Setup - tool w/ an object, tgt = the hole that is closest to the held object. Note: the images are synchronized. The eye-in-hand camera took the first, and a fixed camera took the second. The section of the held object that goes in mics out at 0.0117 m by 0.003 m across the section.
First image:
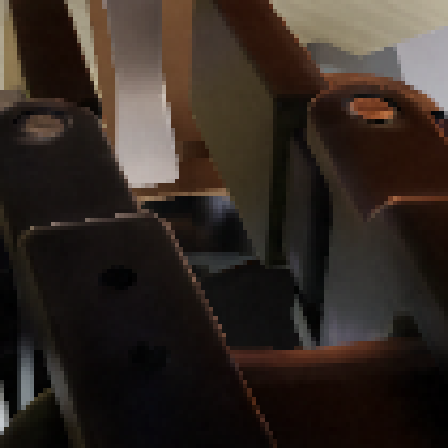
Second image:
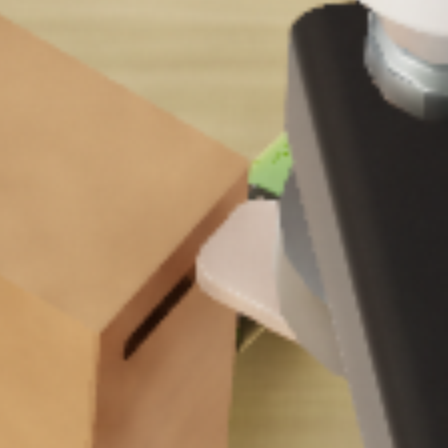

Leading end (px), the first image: [147, 178]
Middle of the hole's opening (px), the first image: [182, 150]
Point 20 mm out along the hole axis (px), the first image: [183, 117]
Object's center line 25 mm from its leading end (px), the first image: [144, 138]
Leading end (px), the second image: [218, 234]
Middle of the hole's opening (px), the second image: [161, 311]
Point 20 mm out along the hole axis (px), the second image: [334, 414]
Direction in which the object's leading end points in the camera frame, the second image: [-0.81, -0.49, 0.32]
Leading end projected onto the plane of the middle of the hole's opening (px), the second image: [209, 229]
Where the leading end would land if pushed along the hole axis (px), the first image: [147, 180]

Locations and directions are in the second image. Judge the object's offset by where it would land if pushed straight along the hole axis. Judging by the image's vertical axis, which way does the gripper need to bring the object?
Down

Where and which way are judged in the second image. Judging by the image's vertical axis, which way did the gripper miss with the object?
Up
